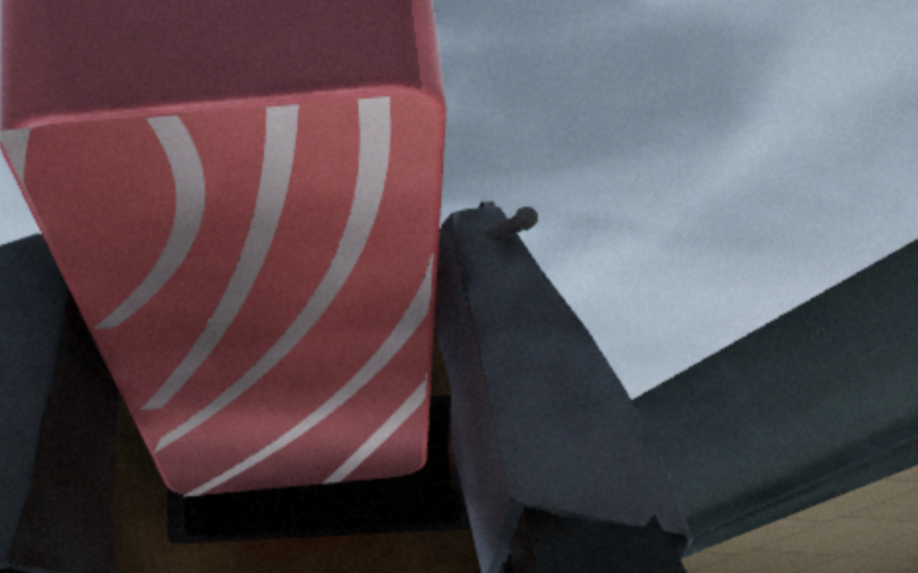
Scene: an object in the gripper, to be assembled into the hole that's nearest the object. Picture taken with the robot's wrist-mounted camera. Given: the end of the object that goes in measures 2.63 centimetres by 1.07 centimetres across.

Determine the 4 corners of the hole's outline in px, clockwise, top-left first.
[184, 416], [453, 402], [461, 522], [184, 536]
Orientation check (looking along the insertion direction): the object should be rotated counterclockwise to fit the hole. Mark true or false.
False
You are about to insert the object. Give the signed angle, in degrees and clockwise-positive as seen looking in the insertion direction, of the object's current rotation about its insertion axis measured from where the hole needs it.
-3°
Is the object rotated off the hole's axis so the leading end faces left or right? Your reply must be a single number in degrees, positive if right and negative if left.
0
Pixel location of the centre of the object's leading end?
[295, 438]
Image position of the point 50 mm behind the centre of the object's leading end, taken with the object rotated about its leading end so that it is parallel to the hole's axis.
[250, 232]
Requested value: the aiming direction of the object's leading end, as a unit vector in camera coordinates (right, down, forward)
[0.02, 0.37, 0.93]
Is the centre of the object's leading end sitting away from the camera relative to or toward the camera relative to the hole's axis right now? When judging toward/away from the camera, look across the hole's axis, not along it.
Away
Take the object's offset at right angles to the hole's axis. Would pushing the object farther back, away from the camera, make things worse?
Yes
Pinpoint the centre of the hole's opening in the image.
[320, 468]
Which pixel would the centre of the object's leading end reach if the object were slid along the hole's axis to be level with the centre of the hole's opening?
[297, 447]
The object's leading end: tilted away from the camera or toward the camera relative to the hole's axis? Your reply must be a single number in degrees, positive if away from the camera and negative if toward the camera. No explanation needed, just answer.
-1
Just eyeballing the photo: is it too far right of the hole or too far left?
It's too far left.
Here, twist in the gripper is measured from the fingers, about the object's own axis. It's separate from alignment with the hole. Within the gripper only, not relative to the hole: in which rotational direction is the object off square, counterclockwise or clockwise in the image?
Counterclockwise
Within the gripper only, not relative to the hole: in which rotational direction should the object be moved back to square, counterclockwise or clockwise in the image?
Clockwise
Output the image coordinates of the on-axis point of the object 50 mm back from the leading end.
[251, 221]
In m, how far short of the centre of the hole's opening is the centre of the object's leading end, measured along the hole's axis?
0.0030 m
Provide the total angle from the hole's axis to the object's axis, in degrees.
1°
